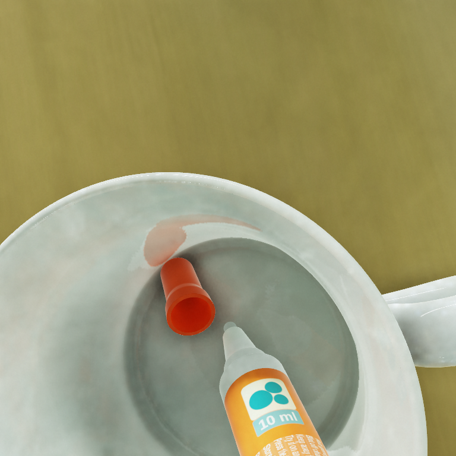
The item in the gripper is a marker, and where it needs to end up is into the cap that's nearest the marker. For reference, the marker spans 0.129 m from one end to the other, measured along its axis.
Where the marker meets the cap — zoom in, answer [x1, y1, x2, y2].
[110, 240, 280, 410]
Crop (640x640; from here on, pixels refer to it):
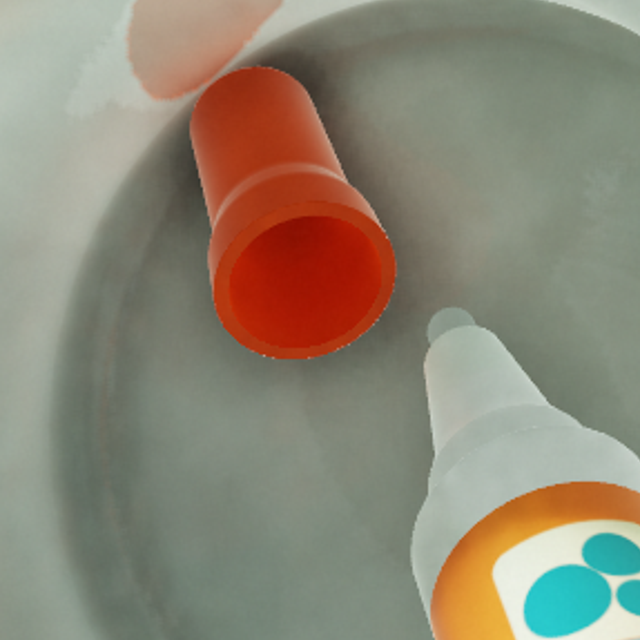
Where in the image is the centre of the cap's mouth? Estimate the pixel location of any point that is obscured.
(306, 282)
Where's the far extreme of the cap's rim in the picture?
(330, 340)
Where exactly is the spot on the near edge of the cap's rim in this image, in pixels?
(281, 222)
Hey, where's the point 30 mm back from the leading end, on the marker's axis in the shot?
(558, 586)
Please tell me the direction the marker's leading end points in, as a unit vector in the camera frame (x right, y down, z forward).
[-0.23, -0.37, 0.90]
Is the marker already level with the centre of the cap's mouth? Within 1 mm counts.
no
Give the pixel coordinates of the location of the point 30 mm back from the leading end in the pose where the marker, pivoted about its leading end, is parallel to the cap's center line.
(571, 598)
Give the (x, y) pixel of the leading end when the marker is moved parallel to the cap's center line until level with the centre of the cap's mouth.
(411, 241)
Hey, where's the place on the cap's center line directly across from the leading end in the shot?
(334, 367)
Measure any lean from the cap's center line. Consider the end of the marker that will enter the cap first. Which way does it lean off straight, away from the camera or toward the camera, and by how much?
Away from the camera, 2.7°
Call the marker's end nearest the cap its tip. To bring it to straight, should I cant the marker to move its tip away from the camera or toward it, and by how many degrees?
Tip toward the camera, 2.7°
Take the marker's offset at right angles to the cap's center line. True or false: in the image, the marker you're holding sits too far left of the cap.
False
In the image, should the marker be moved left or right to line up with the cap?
Left
